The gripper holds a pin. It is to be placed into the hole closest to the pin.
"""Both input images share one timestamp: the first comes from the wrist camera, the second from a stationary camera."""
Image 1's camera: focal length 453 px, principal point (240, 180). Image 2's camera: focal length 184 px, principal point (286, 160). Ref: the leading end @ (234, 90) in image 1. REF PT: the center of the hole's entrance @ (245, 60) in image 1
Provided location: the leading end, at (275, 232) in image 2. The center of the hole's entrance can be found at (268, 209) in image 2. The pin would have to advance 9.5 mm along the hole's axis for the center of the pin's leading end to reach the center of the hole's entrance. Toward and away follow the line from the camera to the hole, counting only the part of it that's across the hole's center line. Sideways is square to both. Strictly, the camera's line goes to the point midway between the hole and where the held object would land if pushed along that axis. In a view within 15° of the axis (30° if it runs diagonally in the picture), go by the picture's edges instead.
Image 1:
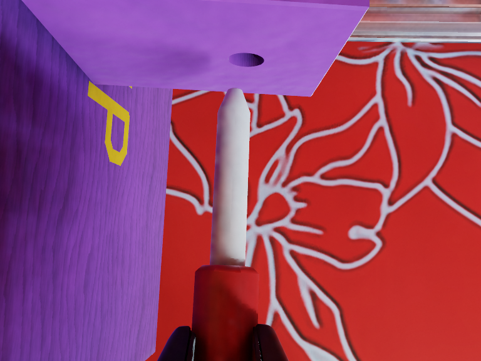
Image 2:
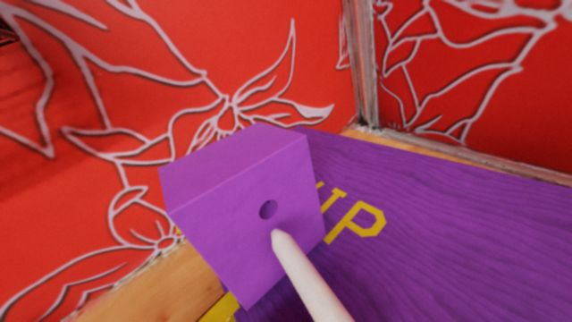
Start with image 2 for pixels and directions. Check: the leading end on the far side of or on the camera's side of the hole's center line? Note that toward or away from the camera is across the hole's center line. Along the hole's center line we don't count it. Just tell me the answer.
far side

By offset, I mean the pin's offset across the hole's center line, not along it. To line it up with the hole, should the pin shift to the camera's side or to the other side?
the camera's side

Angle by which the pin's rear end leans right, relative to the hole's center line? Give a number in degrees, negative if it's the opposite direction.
-7

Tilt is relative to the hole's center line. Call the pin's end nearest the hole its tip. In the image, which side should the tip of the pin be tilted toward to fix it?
Left

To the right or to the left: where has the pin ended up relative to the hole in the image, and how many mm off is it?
To the left, 4.5 mm
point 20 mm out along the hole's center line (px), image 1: (242, 135)
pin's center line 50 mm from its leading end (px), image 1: (225, 298)
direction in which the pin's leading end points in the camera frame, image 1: [0.04, -0.97, 0.24]
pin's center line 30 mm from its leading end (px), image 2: (325, 308)
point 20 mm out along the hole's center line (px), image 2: (298, 237)
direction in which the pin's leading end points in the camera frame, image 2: [-0.48, -0.35, 0.80]
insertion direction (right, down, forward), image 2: [-0.59, -0.29, 0.75]
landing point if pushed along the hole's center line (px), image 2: (263, 219)
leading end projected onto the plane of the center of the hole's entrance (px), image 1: (236, 53)

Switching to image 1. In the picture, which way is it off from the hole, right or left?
left

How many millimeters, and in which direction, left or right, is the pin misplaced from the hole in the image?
2.4 mm, left
